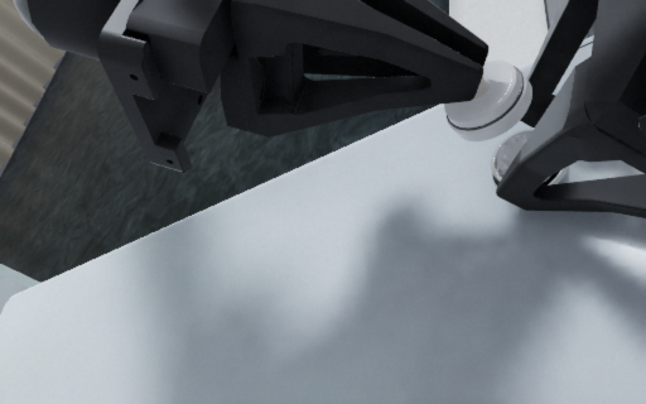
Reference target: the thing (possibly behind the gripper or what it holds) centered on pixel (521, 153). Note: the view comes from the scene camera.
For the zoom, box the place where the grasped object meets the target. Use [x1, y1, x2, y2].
[420, 40, 590, 210]
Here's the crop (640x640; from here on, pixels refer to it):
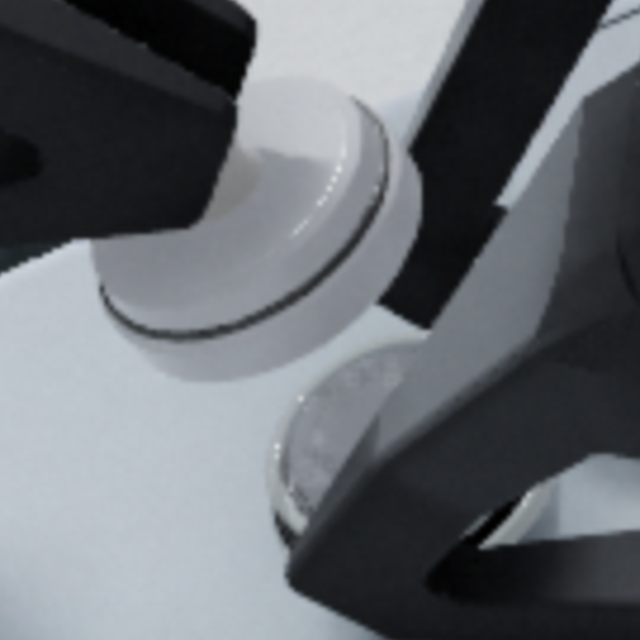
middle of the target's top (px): (379, 428)
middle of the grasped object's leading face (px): (267, 254)
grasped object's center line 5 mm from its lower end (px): (243, 220)
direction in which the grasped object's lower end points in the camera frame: [0.61, 0.53, 0.59]
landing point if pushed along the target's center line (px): (389, 412)
